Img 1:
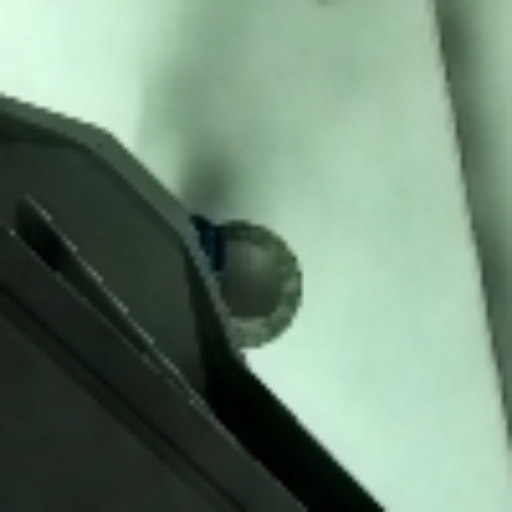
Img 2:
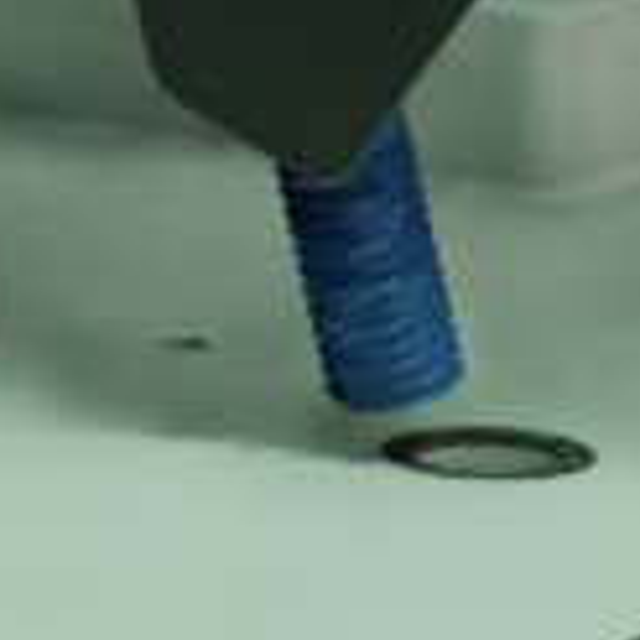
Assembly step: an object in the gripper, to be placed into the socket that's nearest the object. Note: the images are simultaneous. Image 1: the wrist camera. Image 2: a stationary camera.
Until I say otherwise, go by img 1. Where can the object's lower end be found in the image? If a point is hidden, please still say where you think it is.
[189, 254]
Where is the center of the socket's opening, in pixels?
[239, 285]
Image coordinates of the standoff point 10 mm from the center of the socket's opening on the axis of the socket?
[231, 294]
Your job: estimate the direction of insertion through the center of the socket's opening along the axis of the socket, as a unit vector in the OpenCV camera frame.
[0.13, 0.12, 0.98]
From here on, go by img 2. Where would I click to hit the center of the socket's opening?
[488, 453]
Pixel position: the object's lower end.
[396, 383]
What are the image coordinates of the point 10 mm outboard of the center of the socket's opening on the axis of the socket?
[494, 286]
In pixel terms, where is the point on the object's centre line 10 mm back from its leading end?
[359, 231]
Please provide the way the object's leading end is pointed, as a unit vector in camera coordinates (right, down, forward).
[0.22, 0.84, 0.49]
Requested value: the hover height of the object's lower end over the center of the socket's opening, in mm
4.4 mm
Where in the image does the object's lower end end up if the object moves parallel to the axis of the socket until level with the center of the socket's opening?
[394, 456]
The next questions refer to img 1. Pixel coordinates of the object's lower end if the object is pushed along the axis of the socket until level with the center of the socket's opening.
[193, 251]
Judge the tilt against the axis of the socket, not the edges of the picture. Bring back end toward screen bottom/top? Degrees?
Toward screen bottom, 3°
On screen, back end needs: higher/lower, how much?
Lower, 3°
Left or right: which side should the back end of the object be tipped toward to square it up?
Right
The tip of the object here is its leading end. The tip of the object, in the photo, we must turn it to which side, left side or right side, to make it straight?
left
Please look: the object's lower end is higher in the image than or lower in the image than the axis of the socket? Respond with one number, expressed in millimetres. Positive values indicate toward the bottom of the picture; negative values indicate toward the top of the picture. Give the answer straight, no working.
-3.4
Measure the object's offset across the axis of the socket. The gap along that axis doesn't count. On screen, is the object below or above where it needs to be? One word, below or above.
above
